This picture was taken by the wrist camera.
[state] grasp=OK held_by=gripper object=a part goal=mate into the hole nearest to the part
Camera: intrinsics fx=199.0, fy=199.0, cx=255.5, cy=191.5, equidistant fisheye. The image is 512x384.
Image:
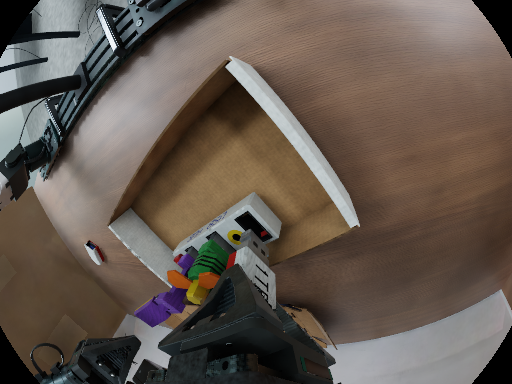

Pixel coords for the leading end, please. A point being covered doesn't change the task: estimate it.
(255, 240)
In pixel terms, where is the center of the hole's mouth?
(253, 228)
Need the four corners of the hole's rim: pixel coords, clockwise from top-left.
(236, 219), (247, 212), (270, 236), (259, 242)
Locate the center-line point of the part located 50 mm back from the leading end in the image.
(252, 274)
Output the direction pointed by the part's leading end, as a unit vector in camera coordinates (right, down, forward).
[0.05, -0.40, 0.92]
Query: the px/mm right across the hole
0.9
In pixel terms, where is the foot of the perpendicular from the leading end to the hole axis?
(251, 234)
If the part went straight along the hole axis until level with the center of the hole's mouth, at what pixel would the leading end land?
(257, 234)
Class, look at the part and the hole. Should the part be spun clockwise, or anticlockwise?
anticlockwise
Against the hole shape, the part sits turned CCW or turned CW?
CW
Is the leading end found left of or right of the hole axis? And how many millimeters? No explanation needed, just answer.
right, 6.1 mm
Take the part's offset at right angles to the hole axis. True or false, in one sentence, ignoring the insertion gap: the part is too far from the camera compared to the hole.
True, it is too far from the camera.
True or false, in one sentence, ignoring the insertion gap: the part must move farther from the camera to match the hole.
False, it must not move farther from the camera.
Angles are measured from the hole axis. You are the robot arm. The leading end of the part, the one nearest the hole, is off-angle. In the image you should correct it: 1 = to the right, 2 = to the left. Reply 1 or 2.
1
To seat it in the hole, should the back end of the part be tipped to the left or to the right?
left
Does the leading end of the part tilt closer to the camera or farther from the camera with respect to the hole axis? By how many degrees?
farther, 8°
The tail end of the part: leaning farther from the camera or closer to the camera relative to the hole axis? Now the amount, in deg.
closer, 8°
